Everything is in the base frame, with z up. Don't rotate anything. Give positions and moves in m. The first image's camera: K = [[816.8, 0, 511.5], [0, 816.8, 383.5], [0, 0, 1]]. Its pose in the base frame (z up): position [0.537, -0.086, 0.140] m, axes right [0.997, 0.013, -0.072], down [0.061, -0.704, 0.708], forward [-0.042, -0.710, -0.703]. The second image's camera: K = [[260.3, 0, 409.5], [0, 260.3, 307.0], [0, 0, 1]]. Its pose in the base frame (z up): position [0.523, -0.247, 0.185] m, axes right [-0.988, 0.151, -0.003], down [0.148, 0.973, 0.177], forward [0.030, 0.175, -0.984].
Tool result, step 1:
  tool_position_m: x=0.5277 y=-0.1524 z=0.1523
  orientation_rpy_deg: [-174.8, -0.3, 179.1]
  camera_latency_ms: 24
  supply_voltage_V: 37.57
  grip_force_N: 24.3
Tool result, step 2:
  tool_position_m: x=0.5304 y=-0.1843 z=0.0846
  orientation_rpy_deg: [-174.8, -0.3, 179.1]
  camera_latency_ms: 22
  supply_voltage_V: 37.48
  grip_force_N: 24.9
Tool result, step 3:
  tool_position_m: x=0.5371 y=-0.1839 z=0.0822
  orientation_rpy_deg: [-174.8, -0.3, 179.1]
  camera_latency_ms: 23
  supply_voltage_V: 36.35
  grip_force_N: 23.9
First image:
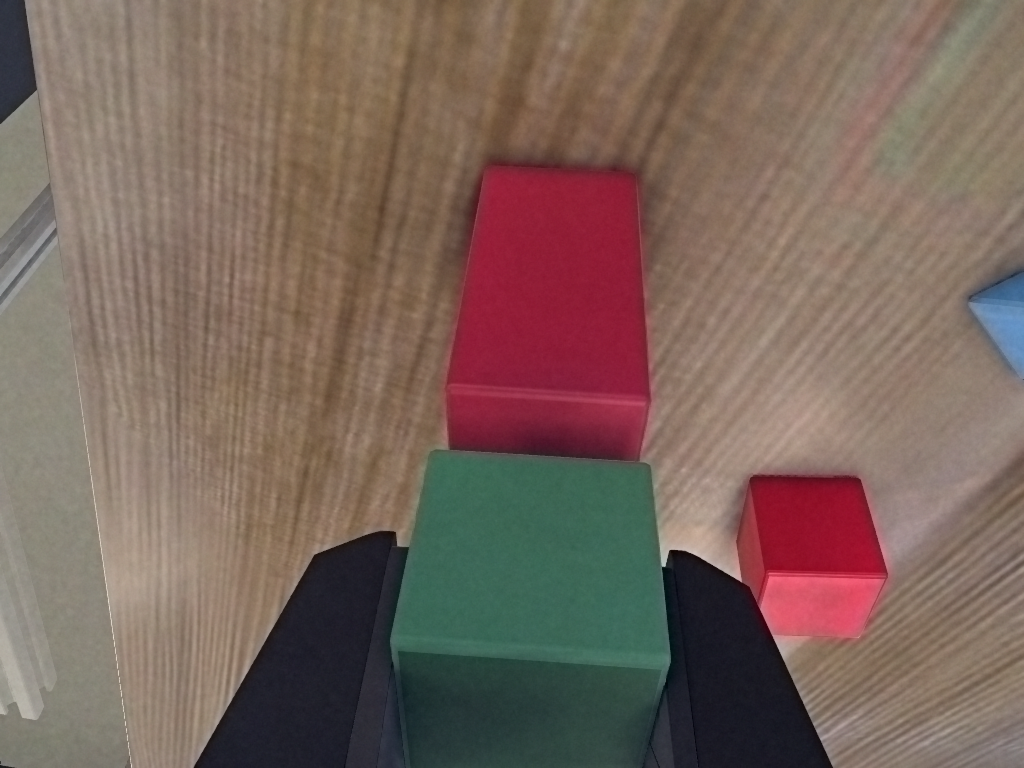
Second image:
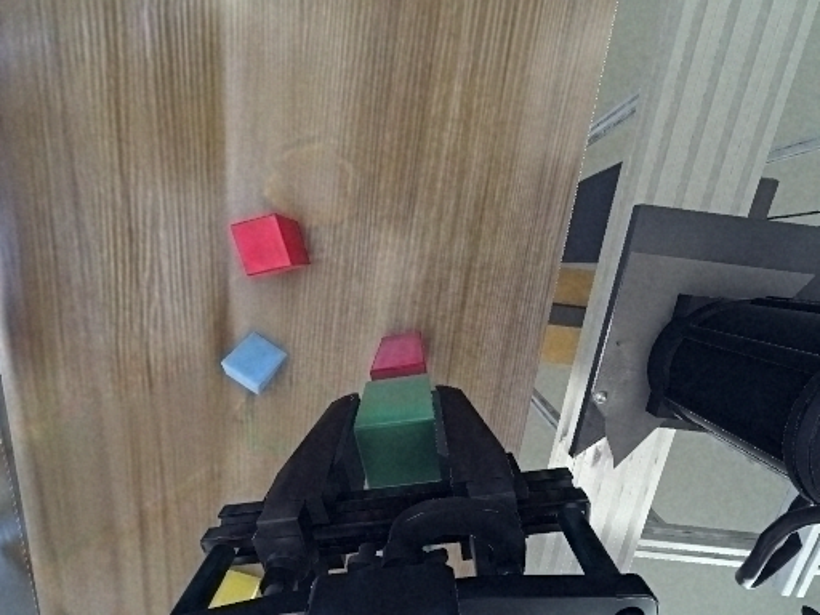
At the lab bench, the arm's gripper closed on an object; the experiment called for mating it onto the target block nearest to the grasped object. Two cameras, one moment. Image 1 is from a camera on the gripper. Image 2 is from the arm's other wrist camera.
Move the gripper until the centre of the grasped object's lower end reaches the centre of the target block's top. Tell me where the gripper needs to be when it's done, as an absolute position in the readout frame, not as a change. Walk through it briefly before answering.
Now at x=0.5371 y=-0.1839 z=0.0822
Move by x=0.0006 y=0.0009 z=-0.0111
x: 0.5371 + 0.0006 = 0.5377
y: -0.1839 + 0.0009 = -0.1830
z: 0.0822 - 0.0111 = 0.0711
=> x=0.5377 y=-0.1830 z=0.0711
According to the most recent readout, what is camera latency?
23 ms
